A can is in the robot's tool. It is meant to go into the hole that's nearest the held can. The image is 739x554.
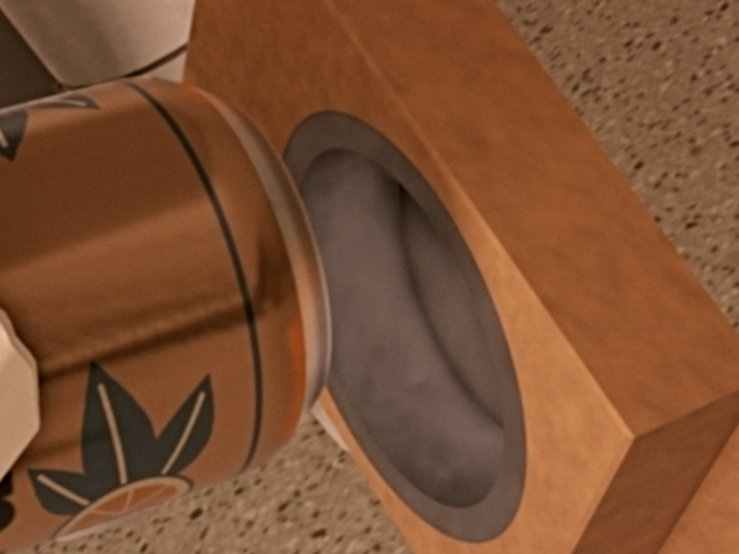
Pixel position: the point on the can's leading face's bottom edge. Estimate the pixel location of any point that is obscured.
(306, 415)

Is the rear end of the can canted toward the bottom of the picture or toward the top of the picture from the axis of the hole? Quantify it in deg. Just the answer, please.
4 deg up

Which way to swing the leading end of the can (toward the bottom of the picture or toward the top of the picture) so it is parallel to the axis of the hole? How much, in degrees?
4 deg up

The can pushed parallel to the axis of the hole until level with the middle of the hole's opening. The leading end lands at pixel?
(400, 199)

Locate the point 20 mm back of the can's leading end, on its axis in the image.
(141, 290)

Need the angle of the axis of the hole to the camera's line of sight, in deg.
66

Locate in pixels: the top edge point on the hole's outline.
(321, 151)

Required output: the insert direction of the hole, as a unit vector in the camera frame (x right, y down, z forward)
[0.85, -0.35, 0.39]

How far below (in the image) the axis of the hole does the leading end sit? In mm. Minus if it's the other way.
-20

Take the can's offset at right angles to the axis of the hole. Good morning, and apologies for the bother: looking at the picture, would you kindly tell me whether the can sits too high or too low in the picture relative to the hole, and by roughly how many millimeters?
Too high, by 20 mm

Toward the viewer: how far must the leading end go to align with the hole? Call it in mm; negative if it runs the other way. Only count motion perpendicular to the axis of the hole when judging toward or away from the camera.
-22

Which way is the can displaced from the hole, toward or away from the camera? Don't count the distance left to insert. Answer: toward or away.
toward

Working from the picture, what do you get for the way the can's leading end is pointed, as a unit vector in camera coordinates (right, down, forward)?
[0.87, -0.28, 0.41]

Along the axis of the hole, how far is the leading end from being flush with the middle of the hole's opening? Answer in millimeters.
28 mm

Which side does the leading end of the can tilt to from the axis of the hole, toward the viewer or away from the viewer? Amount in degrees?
1 deg away

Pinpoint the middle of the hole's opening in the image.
(394, 330)

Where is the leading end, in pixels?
(254, 256)
